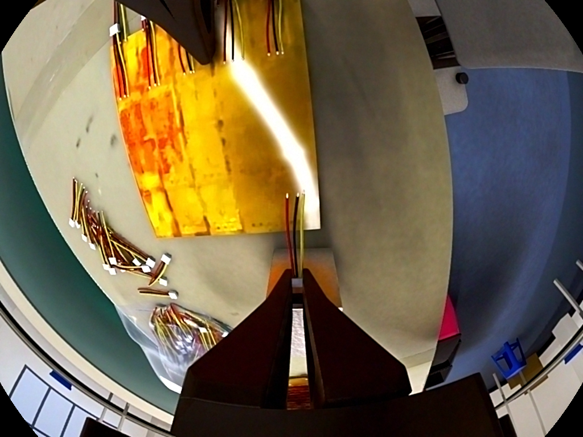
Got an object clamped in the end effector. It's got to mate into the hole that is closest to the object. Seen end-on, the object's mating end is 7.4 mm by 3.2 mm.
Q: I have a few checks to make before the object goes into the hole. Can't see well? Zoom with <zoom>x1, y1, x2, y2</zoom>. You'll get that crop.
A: <zoom>240, 230, 340, 330</zoom>
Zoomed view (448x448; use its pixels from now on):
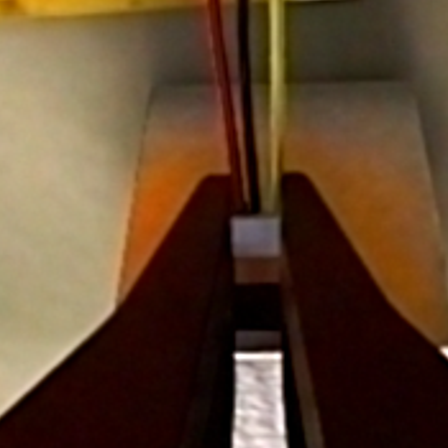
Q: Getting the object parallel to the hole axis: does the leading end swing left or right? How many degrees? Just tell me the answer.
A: 0°
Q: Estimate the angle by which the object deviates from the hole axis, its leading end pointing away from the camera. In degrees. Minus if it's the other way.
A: 1
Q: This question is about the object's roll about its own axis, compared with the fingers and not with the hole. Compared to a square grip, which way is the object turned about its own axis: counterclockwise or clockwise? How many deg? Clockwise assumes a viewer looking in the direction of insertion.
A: Clockwise, 1°
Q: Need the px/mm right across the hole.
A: 8.8
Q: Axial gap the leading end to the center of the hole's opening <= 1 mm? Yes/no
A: No
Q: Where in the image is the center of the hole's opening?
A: (263, 306)
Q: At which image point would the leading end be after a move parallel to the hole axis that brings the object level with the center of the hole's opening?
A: (258, 281)
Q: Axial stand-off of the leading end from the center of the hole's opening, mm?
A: 5.4 mm
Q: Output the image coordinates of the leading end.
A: (257, 249)
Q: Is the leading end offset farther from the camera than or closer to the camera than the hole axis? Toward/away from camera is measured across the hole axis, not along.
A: Farther
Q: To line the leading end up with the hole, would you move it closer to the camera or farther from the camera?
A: Closer
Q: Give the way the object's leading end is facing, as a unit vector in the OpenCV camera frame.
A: [0.04, 0.87, 0.49]
